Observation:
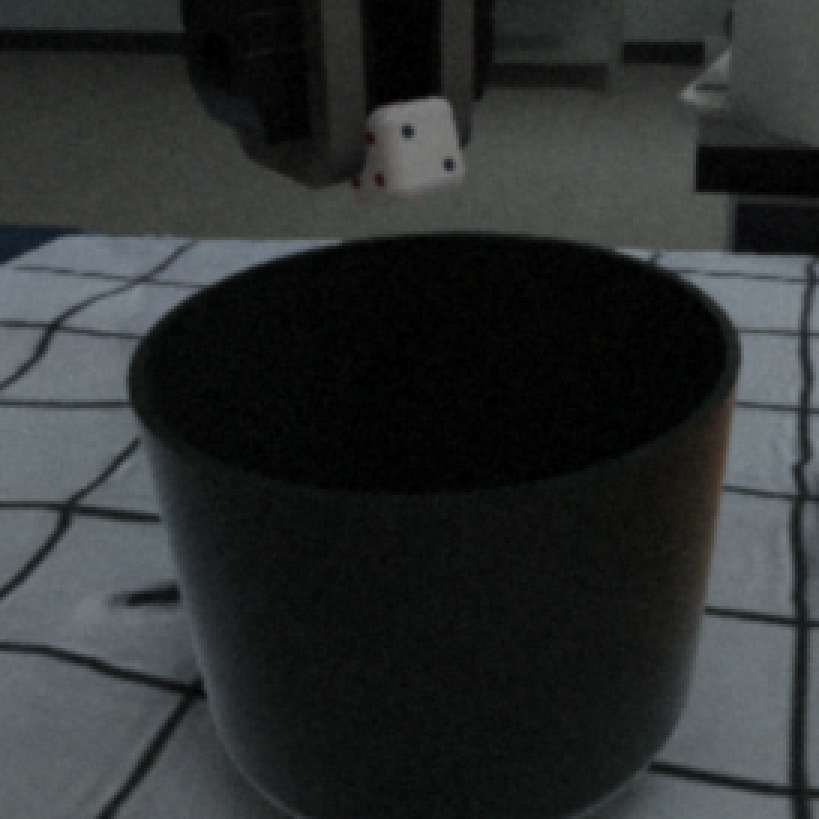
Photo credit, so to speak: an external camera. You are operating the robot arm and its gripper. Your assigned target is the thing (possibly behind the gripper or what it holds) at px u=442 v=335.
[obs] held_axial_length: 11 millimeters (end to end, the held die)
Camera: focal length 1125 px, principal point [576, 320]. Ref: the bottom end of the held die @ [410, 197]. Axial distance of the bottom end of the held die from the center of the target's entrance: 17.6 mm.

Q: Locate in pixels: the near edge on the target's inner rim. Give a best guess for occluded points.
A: [454, 493]

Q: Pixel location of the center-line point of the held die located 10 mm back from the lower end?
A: [393, 115]

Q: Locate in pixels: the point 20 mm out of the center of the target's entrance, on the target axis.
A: [434, 185]

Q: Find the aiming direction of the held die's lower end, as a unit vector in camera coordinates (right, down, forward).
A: [0.18, 0.96, 0.24]

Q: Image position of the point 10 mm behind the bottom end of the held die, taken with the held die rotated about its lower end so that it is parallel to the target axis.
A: [405, 116]

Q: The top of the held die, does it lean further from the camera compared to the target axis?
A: yes

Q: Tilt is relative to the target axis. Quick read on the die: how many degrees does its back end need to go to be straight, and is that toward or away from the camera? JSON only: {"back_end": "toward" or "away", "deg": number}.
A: {"back_end": "toward", "deg": 12}

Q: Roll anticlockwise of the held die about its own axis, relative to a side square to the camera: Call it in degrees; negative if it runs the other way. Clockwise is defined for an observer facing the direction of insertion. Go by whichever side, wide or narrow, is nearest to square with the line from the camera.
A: +36

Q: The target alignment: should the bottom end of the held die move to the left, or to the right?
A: right

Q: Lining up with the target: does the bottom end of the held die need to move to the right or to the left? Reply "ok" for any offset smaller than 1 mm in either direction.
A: right

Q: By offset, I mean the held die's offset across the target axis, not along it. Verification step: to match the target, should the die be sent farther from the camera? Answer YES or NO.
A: NO

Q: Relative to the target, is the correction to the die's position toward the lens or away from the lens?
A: Toward the lens

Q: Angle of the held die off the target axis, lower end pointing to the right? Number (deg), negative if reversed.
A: +9

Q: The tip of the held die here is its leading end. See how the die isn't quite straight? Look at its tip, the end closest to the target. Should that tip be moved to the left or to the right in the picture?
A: Left

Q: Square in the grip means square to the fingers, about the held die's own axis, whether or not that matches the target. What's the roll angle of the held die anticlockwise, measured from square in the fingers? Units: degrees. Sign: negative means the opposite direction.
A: 0
